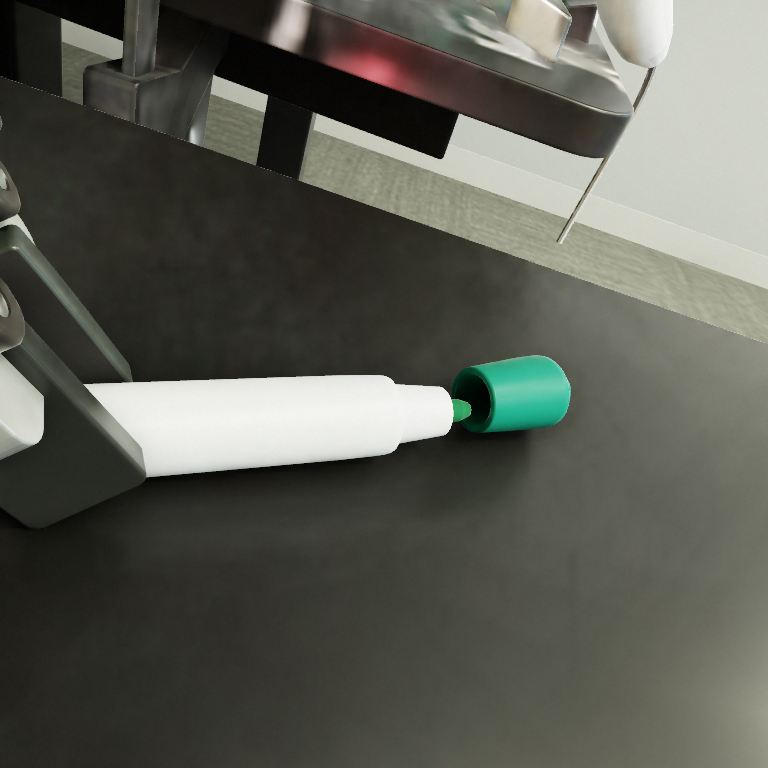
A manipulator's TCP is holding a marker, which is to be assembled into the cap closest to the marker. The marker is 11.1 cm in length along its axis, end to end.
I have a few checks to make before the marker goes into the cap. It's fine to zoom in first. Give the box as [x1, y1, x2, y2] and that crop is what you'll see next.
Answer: [310, 300, 590, 580]
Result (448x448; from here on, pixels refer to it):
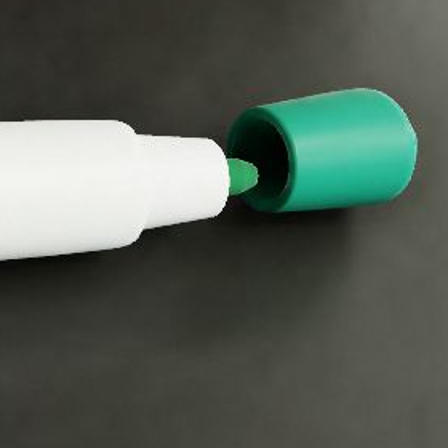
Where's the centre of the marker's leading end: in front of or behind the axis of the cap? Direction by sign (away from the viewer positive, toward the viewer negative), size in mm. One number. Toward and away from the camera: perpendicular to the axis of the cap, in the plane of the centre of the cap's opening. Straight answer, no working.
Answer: -2.5
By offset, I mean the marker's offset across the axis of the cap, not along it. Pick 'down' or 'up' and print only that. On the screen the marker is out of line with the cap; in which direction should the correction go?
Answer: up
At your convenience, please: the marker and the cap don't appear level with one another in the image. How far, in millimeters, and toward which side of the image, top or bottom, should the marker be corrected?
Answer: Toward the top, 2.0 mm
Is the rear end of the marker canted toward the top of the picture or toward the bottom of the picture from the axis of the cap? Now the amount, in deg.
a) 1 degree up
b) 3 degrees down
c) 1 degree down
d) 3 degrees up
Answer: d
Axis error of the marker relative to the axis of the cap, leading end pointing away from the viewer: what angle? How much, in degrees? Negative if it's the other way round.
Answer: -4
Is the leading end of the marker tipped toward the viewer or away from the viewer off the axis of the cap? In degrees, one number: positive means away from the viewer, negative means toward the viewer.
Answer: -4
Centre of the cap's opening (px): [259, 160]
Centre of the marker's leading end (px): [253, 175]
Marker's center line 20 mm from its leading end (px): [128, 182]
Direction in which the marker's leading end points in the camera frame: [0.91, -0.04, 0.42]
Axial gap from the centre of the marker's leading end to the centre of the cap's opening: 3.3 mm
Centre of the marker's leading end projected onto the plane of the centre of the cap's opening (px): [271, 172]
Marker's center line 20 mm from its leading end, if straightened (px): [134, 191]
